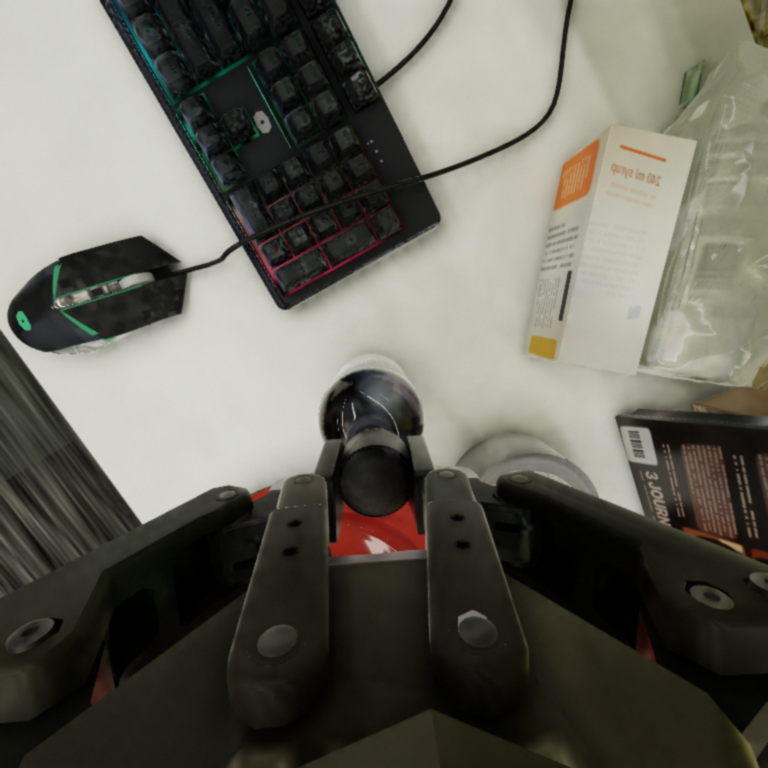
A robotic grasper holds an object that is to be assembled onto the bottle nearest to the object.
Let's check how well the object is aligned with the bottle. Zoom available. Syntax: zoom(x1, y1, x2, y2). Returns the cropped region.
zoom(300, 390, 420, 510)
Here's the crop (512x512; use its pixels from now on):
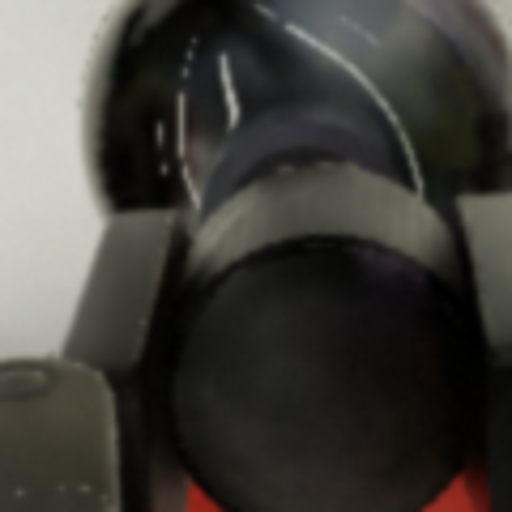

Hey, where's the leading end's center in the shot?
[324, 304]

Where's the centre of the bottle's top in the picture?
[303, 221]

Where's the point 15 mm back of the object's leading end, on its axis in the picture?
[326, 366]

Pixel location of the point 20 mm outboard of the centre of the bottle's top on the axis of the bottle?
[302, 286]

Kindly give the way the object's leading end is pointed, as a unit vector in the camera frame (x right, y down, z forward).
[-0.03, -0.14, 0.99]

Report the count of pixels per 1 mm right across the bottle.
9.4

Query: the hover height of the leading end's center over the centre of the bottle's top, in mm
24 mm

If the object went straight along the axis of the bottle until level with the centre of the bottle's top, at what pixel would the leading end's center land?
[322, 222]

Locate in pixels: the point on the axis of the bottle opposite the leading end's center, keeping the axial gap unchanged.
[302, 302]
